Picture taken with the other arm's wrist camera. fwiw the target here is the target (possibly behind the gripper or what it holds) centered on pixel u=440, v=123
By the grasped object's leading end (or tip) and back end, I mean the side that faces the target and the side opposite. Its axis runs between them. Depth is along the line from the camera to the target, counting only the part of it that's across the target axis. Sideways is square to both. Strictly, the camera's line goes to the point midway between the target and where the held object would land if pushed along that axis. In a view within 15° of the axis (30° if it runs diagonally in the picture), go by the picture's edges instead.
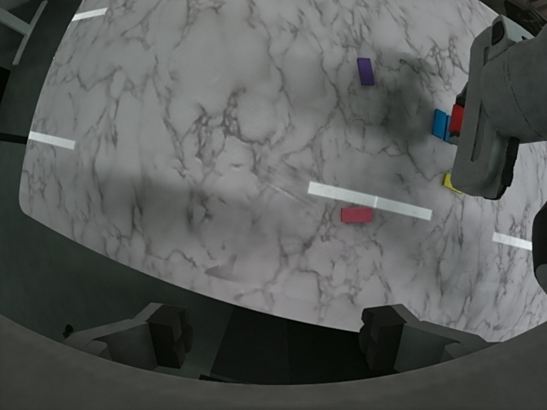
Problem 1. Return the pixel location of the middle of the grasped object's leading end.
(455, 120)
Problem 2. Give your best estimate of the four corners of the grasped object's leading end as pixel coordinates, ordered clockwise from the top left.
(453, 104), (462, 110), (457, 137), (447, 131)
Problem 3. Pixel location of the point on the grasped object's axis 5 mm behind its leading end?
(457, 120)
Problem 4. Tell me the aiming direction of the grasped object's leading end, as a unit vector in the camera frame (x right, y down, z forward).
[0.03, -0.15, 0.99]
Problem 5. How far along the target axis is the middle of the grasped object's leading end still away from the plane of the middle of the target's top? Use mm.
Unclear at this size: roughly 0 to 43 mm. A closer look would help.
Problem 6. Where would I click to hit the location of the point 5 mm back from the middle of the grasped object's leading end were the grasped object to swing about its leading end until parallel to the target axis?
(457, 119)
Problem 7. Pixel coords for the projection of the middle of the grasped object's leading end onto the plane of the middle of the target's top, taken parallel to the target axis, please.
(441, 125)
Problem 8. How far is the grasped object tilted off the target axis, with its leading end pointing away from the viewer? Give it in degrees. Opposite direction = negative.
3
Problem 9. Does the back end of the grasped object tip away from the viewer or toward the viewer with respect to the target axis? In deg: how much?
toward, 3 degrees
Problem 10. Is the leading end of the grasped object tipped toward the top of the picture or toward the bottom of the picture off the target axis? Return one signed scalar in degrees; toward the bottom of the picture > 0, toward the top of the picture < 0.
-4
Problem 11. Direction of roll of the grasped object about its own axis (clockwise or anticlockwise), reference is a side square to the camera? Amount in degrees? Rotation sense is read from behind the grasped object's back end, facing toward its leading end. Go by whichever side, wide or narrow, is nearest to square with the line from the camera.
clockwise, 35 degrees
